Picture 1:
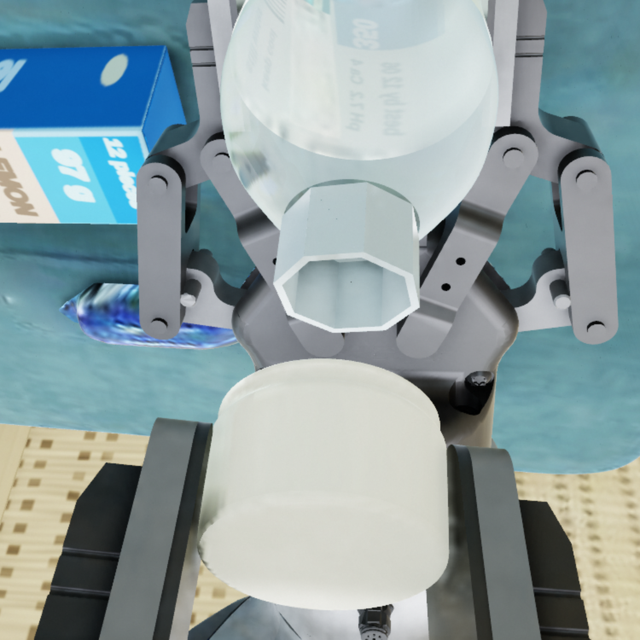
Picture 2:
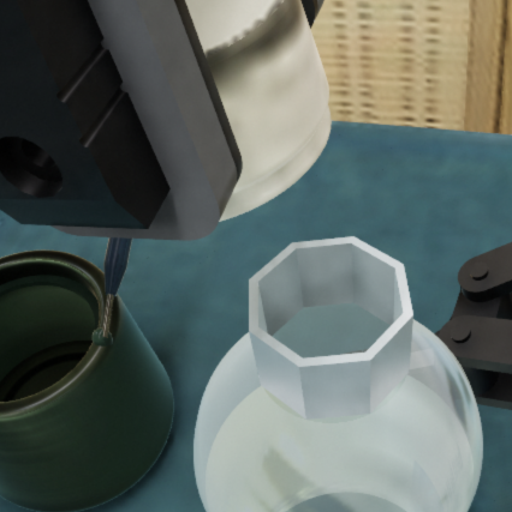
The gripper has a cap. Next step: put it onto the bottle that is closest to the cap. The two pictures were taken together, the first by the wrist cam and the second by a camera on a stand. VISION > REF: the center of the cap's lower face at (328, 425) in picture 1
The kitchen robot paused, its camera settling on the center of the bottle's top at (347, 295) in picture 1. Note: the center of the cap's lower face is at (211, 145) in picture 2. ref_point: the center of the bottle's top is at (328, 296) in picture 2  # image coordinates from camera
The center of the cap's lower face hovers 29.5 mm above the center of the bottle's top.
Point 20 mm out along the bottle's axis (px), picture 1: (341, 402)
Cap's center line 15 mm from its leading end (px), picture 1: (323, 531)
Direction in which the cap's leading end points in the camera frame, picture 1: [0.05, -0.68, 0.73]
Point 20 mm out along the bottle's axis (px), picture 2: (320, 198)
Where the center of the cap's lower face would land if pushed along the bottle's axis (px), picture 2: (244, 298)
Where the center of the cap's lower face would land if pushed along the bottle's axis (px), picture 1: (339, 251)
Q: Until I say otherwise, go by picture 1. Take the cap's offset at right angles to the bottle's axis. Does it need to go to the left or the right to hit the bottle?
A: right
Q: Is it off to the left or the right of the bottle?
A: left
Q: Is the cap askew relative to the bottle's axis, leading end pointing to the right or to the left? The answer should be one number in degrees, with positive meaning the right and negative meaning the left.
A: -1
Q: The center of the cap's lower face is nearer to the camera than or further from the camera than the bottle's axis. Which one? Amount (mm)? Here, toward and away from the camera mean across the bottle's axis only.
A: Nearer, 12 mm
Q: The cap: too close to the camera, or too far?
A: Too close
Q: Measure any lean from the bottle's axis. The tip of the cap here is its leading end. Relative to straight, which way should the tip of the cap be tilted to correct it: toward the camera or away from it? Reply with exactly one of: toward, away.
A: toward
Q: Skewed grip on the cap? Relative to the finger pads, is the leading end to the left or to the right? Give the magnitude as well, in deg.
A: 0 degrees
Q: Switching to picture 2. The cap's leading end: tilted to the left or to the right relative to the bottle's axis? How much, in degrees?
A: Right, 8 degrees
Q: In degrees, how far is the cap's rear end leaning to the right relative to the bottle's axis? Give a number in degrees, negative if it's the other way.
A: -8
